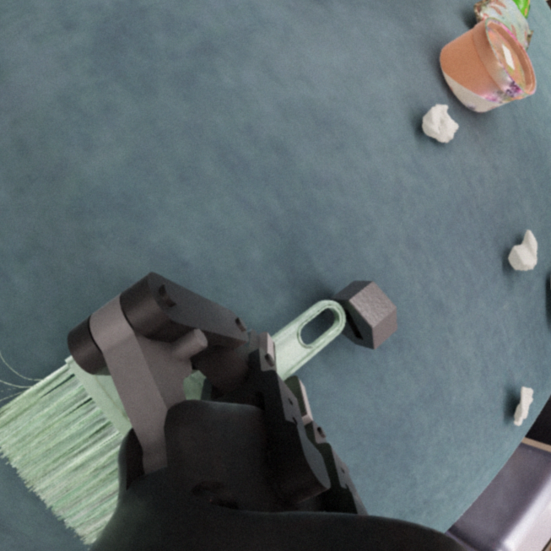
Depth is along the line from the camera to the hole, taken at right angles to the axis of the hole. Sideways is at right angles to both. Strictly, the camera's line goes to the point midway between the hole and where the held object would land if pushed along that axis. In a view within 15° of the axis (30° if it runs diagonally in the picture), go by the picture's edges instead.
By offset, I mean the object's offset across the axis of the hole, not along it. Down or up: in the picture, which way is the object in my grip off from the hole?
up

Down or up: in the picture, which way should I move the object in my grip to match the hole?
down
